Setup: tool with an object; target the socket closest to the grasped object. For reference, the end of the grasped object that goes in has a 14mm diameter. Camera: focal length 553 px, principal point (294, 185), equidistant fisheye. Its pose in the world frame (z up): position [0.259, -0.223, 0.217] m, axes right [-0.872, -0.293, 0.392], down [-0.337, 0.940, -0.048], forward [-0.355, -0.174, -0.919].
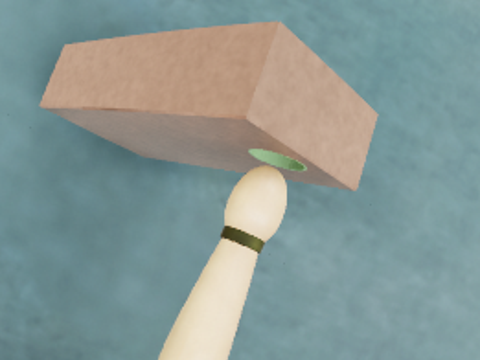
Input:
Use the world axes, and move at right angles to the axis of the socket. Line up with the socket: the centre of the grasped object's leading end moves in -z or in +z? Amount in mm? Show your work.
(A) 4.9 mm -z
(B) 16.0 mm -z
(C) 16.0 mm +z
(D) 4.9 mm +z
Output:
Move right ≈ 0.6 mm, along [-0.95, 0.00, 0.32]
Move away from the camera ≈ 5.4 mm, along [-0.32, 0.00, -0.95]
z: 0.6 × 0.32 + 5.4 × -0.95 = -4.9 mm
So: A
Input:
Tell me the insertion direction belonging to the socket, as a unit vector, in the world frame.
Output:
[0.00, -1.00, 0.00]
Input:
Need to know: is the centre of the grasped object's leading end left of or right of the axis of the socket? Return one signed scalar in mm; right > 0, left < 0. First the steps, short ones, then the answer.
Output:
Leading end at (272, 168), socket at (277, 160)
Gap along the axis ≈ 3.5 mm
Pushed straight in, it lands at (276, 155)
Its miss has a component of 2.4 px left
Scale that way ≈ 3.93 px/mm
Offset = 2.4 / 3.93 = 0.6 mm
So: -0.6
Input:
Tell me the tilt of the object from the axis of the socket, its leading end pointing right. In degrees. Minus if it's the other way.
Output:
5
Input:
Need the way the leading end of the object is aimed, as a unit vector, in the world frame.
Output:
[-0.09, -1.00, 0.00]
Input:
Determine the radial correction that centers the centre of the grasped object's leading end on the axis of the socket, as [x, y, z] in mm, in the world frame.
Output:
[-2.3, 0.0, -4.9]
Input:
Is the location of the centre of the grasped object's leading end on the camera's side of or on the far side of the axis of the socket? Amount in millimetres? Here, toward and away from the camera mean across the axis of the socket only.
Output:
Can't tell exactly from this view: probably between 7.0 mm to the camera's side and 3.0 mm to the far side. A closer look or another angle would help.
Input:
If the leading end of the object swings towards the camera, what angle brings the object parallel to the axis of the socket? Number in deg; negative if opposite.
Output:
2
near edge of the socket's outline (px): (279, 154)
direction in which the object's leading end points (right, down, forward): [0.37, -0.90, 0.21]
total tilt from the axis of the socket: 5°
